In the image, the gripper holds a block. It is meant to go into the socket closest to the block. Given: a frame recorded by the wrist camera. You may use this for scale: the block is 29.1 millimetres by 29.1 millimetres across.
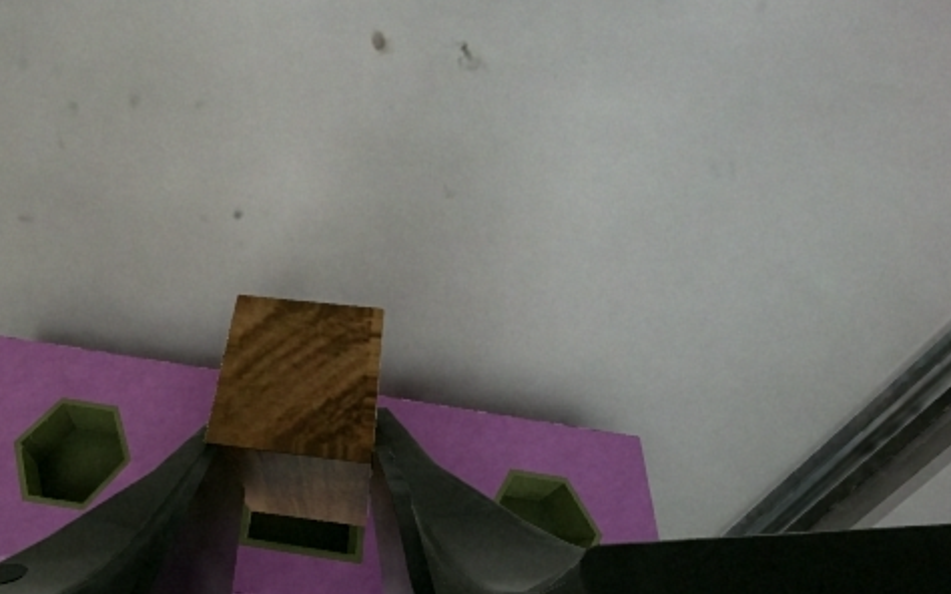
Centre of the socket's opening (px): x=307, y=488
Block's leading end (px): x=315, y=457
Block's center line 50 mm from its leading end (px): x=302, y=388
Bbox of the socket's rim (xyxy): [245, 428, 364, 555]
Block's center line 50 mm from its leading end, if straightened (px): x=339, y=375
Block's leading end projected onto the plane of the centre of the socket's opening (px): x=306, y=487
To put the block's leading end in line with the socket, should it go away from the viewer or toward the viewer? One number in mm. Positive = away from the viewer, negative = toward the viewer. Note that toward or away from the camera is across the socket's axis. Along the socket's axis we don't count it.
0
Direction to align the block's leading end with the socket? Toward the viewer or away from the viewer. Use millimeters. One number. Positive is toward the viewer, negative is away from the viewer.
0
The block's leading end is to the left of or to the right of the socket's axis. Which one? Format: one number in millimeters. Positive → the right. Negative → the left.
0
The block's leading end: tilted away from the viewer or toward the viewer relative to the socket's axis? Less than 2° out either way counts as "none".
Away
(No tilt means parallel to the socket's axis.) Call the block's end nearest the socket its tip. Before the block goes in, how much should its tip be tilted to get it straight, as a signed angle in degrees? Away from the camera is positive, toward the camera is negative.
-5°
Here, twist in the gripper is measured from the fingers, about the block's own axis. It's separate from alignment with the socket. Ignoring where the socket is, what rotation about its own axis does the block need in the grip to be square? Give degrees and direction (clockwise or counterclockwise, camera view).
9° counterclockwise
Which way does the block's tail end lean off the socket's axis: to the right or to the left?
Left
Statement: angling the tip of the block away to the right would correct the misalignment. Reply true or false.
false
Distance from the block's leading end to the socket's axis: 0 mm
